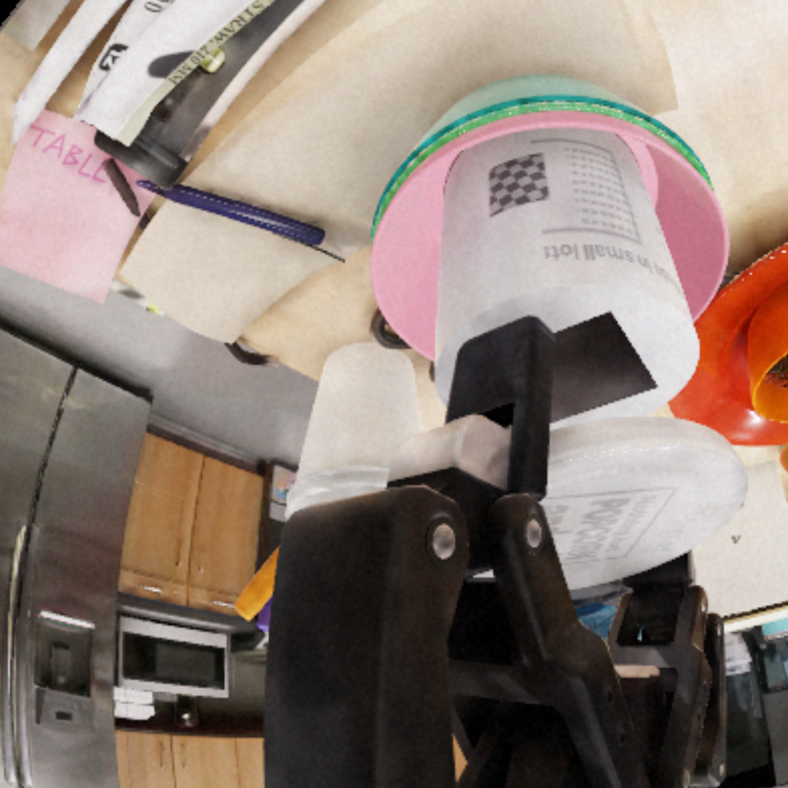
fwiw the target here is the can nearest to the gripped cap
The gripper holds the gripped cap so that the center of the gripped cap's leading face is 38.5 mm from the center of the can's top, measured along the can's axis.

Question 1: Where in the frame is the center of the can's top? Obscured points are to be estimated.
(569, 379)
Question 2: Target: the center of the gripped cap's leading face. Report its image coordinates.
(588, 511)
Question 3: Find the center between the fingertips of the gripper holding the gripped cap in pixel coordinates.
(599, 387)
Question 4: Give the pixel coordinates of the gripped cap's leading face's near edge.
(571, 422)
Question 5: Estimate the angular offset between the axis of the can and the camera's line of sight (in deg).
56
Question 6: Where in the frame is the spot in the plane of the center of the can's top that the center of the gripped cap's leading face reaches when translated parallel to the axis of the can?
(567, 382)
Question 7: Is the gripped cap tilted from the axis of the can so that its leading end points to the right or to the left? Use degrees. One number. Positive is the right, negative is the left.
-4
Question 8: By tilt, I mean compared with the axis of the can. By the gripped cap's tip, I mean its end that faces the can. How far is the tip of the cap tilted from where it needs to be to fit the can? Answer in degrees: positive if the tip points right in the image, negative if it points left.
-4°
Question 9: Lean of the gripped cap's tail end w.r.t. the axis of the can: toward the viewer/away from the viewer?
toward
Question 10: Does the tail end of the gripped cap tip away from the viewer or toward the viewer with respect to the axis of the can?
toward
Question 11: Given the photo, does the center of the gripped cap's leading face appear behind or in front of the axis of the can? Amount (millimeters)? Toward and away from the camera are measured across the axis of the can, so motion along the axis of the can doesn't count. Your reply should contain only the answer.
1 mm behind
